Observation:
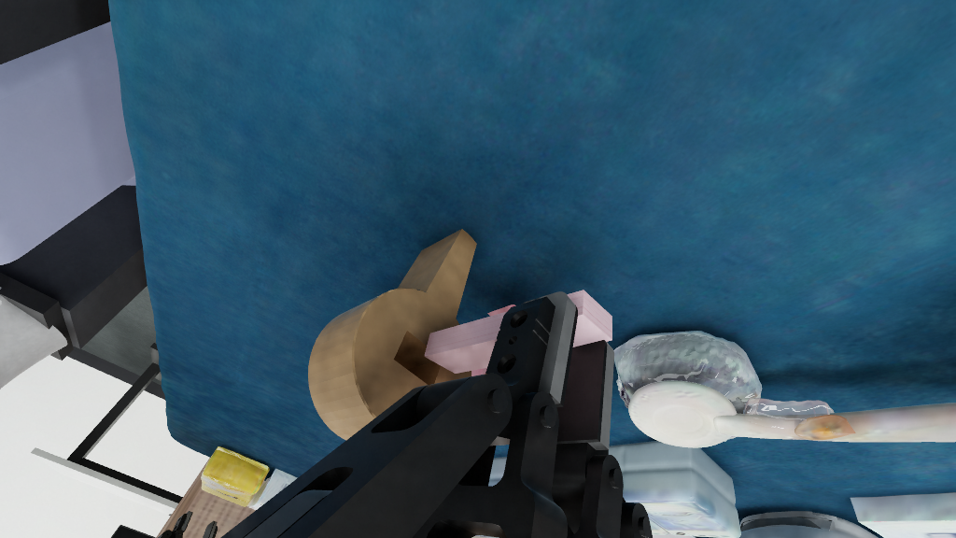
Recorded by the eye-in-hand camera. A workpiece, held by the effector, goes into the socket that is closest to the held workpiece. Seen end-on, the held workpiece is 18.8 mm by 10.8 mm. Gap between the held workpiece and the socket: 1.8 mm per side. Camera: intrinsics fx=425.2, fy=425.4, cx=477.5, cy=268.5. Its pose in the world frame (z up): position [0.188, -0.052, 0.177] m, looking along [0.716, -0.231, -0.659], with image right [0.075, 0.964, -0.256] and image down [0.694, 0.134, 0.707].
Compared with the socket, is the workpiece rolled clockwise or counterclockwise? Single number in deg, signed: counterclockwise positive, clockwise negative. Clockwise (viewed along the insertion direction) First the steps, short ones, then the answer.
Across its leading end, its midline runs from [440, 365] to [445, 342]
Matched to the socket, that would run from [438, 364] to [446, 343]
So it's rolled about 9° counterclockwise
Answer: 9
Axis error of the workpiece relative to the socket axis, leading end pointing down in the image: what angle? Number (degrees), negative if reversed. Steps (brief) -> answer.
Leading end at [442, 353]
50 mm back along its center line: [535, 332]
If it were straight, that would be at [534, 327]
The difference has a component of 5.2 px down in the image
At about 2.79 px/mm, that's 5.2 / 2.79 = 1.9 mm
Its rear end leans asin(1.9 / 50) = 2° that way, so its leading end points up in the image
Answer: -2
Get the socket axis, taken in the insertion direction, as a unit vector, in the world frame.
[0.61, -0.79, 0.00]
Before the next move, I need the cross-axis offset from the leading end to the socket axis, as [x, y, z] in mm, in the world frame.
[-6.4, -4.9, 7.5]
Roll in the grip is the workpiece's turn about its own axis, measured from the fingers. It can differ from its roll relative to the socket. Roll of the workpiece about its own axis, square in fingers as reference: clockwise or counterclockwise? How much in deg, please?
Counterclockwise, 10 degrees
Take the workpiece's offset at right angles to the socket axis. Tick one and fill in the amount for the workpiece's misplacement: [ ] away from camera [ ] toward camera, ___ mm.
Away from camera, 11.0 mm
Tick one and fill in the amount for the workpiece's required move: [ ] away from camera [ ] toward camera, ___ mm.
Toward camera, 11.0 mm
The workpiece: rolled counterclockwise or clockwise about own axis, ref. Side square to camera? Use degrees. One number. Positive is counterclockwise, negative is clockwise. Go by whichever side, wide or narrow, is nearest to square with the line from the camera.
-33
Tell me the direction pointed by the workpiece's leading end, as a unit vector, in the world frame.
[0.59, -0.81, -0.03]
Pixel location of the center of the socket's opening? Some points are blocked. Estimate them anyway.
[419, 359]
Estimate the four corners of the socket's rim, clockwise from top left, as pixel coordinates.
[407, 330], [443, 359], [432, 388], [393, 359]
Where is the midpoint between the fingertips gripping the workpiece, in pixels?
[561, 342]
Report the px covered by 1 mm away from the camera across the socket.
1.8
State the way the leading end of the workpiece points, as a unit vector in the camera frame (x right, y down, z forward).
[-0.73, 0.28, 0.62]
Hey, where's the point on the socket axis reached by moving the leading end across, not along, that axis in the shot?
[423, 358]
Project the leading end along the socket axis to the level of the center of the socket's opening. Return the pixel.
[438, 354]
